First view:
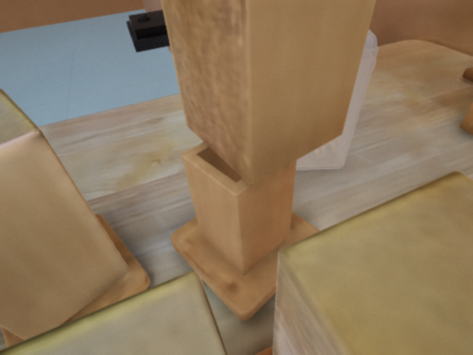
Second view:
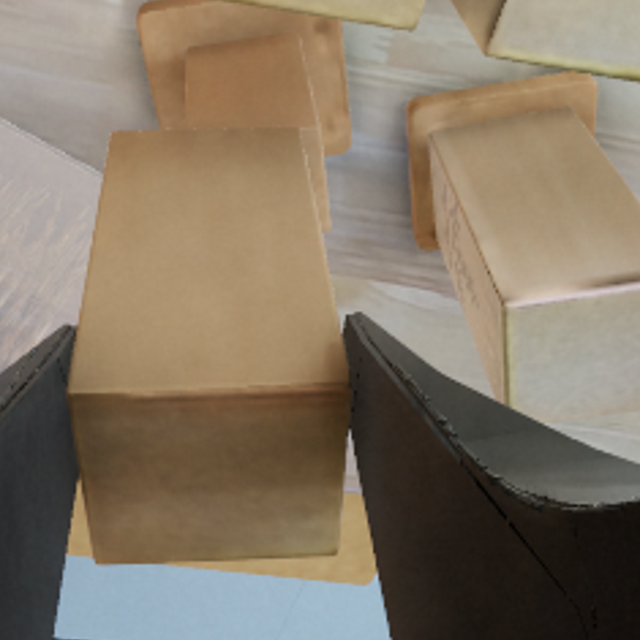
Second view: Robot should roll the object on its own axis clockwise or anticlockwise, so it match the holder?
anticlockwise
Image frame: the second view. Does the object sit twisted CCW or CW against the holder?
It sits twisted 8° CW.
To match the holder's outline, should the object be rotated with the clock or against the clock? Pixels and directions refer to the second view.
against
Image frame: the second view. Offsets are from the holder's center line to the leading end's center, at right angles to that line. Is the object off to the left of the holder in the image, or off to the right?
It's off to the left.
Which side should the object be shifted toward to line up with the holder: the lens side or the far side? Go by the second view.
the lens side
